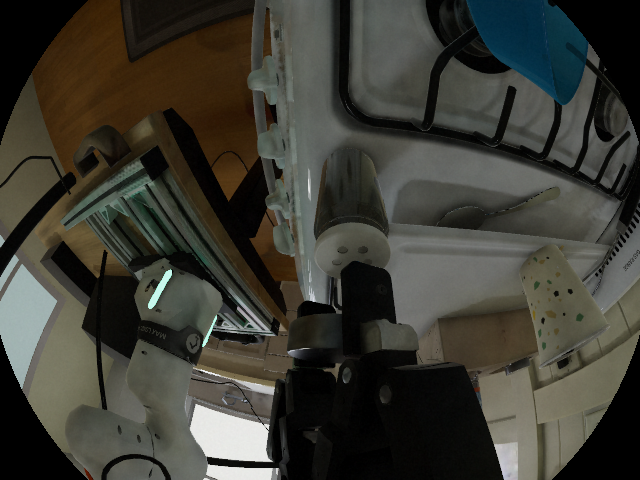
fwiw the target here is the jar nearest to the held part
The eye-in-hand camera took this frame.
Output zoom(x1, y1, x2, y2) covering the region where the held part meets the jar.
zoom(240, 220, 430, 410)
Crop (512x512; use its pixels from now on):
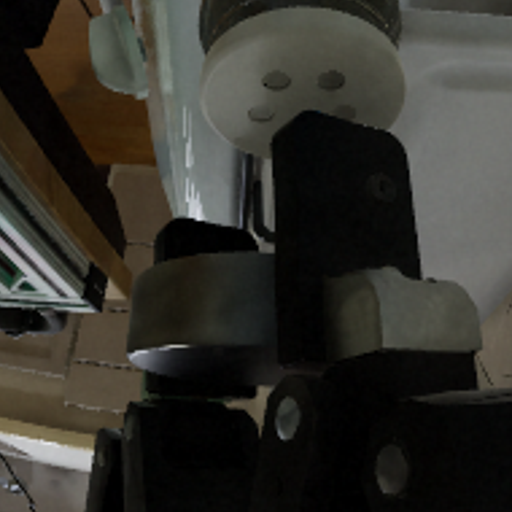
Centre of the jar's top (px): (302, 105)
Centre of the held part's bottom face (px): (260, 292)
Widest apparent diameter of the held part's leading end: 252 px
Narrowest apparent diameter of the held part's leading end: 71 px
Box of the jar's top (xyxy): [198, 29, 406, 165]
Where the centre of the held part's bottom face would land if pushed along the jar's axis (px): (266, 145)
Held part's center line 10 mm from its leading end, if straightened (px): (257, 346)

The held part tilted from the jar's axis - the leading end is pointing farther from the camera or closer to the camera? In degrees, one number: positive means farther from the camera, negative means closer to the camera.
-7

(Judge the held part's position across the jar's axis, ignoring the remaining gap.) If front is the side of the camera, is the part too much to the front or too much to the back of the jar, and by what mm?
Too much to the back, 12.5 mm.
